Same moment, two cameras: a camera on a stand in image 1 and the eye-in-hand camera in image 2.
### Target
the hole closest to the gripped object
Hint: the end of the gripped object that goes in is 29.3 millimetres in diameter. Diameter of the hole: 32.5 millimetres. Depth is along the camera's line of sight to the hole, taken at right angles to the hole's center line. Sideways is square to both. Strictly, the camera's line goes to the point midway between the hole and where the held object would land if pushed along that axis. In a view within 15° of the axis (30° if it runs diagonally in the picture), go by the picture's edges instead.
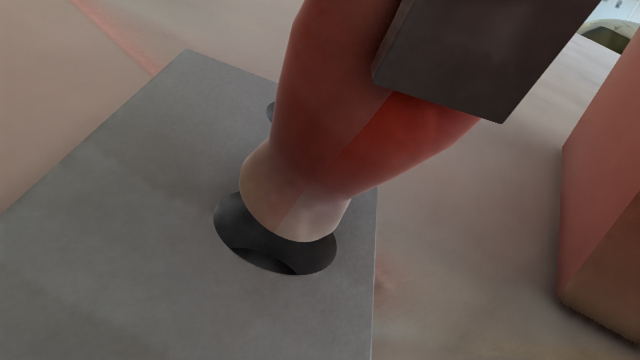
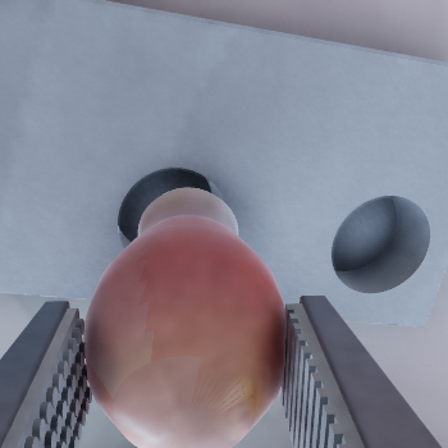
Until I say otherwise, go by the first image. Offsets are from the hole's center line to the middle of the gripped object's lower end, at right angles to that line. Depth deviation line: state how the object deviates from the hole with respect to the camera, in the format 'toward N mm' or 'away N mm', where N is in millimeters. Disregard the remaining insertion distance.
away 3 mm
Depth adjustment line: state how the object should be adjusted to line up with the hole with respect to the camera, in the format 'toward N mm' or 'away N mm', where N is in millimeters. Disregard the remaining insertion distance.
toward 3 mm
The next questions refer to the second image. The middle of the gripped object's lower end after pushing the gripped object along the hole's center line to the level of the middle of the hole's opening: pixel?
(183, 223)
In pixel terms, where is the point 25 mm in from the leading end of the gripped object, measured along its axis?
(187, 277)
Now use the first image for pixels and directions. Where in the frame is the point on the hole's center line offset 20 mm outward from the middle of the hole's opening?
(302, 163)
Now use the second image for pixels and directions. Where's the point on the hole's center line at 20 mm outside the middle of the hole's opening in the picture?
(184, 244)
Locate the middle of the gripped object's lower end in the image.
(188, 230)
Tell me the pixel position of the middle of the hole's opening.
(173, 223)
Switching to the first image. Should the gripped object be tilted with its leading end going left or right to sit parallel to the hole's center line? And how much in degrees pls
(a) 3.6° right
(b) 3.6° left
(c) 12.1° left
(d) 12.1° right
d
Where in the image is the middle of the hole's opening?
(276, 229)
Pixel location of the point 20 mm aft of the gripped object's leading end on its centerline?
(327, 144)
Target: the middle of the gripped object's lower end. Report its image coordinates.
(286, 199)
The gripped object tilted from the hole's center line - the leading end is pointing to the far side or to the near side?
Far side
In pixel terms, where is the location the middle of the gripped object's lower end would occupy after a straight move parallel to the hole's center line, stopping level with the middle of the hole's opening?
(277, 222)
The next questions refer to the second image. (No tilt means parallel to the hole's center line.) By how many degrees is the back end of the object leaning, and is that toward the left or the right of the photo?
13.7°, toward the left.
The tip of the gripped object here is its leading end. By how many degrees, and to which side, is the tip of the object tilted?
13.7° to the right
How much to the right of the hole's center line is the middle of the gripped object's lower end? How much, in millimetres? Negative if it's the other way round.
3
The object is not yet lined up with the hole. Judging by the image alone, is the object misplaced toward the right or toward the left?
Toward the right
